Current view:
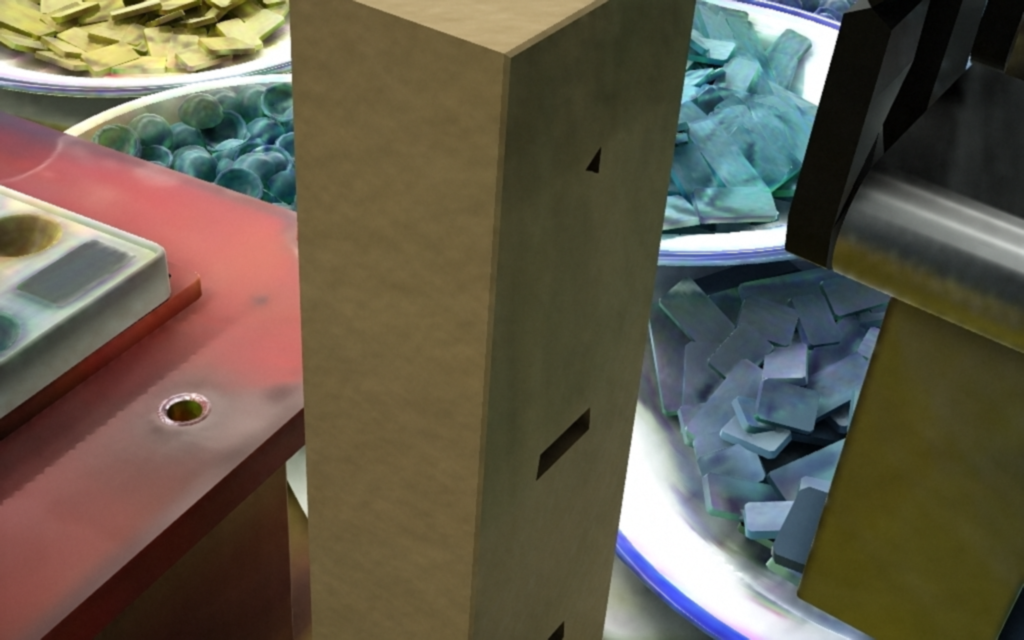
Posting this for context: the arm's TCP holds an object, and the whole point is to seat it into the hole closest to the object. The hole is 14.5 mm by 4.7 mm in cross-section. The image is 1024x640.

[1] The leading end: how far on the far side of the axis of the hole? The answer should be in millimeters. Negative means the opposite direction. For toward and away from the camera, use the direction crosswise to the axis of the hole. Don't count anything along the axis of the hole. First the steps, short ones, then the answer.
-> Leading end at (784, 520), hole at (564, 442)
Gap along the axis ≈ 32.7 mm
Pushed straight in, it lands at (582, 424)
Its miss has a component of 8.8 px to the far side
Scale that way ≈ 2.44 px/mm
Offset = 8.8 / 2.44 = 3.6 mm
Answer: 3.6
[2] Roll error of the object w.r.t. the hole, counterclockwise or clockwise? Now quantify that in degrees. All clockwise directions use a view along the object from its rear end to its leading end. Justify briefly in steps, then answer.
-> Across its leading end, its midline runs from (766, 556) to (801, 485)
Matched to the hole, that would run from (765, 544) to (802, 496)
So it's rolled about 23° counterclockwise
Answer: Counterclockwise, 23°
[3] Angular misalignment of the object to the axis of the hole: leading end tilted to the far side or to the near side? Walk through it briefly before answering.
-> If it were straight, the object would be seen about 78° from end-on
It's seen about 74° from end-on
Its rear end leans 78 - 74 = 4° to the near side, so its leading end points to the far side
Answer: Far side
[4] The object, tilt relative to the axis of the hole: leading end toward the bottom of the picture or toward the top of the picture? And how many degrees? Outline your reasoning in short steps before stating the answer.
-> Leading end at (784, 520)
30 mm back along its center line: (1003, 600)
If it were straight, that would be at (997, 621)
The difference has a component of 21.9 px toward the top of the picture
At about 7.85 px/mm, that's 21.9 / 7.85 = 2.8 mm
Its rear end leans asin(2.8 / 30) = 5° that way, so its leading end points toward the bottom of the picture
Answer: Down, 5°
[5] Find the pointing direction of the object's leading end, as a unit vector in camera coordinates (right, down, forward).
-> [-0.83, -0.27, 0.49]
